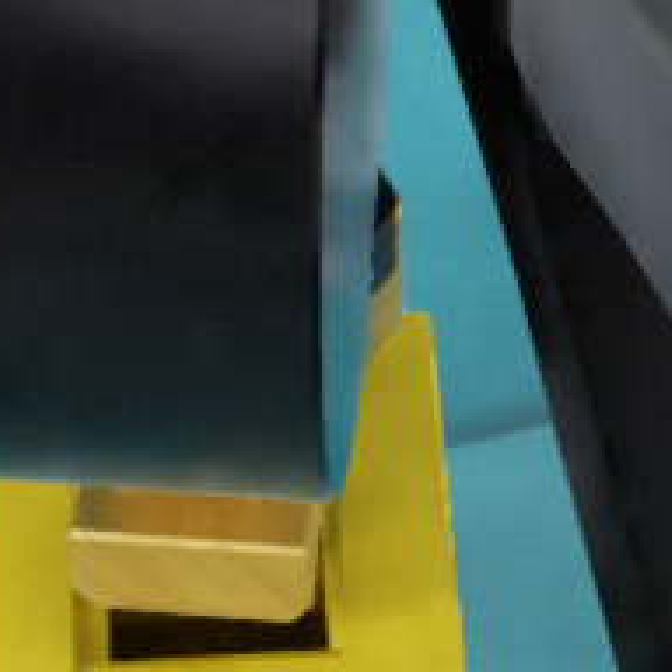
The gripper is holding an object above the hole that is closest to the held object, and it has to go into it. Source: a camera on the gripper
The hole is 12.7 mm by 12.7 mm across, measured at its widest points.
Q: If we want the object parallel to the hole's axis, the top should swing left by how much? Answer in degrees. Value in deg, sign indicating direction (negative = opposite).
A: 1

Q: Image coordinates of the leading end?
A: [207, 528]

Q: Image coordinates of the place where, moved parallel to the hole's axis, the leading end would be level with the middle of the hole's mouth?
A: [211, 569]

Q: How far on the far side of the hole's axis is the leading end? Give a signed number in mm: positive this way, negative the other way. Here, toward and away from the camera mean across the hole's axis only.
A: -1.9

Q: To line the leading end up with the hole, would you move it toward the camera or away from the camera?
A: Away

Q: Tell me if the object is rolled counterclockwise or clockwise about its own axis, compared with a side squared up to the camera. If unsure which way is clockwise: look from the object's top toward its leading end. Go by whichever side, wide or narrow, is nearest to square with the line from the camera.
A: Clockwise

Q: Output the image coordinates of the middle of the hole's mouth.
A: [205, 537]

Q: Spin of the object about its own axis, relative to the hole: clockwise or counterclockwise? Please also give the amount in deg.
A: Clockwise, 8°

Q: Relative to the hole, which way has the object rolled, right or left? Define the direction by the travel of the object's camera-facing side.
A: Left

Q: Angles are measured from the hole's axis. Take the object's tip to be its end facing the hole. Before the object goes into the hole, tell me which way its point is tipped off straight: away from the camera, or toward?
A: Toward

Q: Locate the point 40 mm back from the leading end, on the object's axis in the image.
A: [171, 33]

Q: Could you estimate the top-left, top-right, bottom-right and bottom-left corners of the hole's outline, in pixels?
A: [80, 433], [321, 419], [337, 645], [83, 660]
